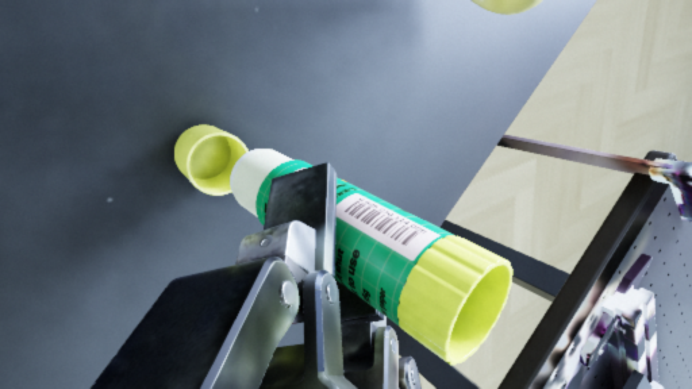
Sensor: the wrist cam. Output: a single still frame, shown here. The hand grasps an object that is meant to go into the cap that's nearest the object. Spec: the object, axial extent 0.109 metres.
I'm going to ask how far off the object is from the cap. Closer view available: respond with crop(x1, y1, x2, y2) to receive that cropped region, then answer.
crop(120, 90, 410, 380)
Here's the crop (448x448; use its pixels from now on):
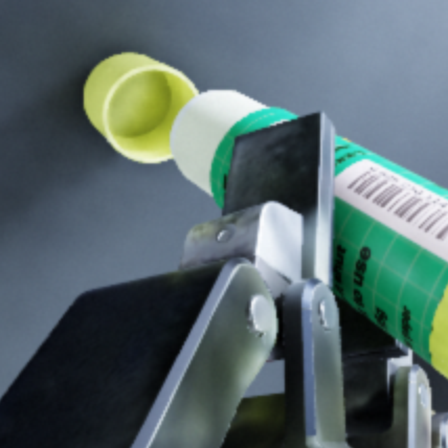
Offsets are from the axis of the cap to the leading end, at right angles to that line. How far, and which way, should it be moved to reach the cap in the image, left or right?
7.1 mm left
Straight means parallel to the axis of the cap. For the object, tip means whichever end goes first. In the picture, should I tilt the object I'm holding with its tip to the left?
No
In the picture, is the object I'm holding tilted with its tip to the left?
Yes
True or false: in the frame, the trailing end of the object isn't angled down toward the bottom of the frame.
False
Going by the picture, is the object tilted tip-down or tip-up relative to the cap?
tip-up
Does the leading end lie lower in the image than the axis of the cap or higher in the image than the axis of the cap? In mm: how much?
0.0 mm
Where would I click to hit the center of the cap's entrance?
(154, 114)
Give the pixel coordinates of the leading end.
(209, 132)
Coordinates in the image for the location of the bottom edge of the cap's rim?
(158, 158)
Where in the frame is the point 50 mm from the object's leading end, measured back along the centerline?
(327, 204)
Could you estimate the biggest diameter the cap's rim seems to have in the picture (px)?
92 px
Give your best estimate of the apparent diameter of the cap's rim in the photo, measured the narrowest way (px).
86 px
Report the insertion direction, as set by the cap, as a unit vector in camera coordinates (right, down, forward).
[-0.53, -0.27, 0.80]
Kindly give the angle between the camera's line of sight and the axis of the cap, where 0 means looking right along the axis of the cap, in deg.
20 degrees
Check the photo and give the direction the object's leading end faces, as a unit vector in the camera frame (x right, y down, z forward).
[-0.67, -0.35, 0.65]
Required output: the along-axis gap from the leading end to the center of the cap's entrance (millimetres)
28.2 mm
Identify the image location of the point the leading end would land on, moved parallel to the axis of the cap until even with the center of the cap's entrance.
(177, 111)
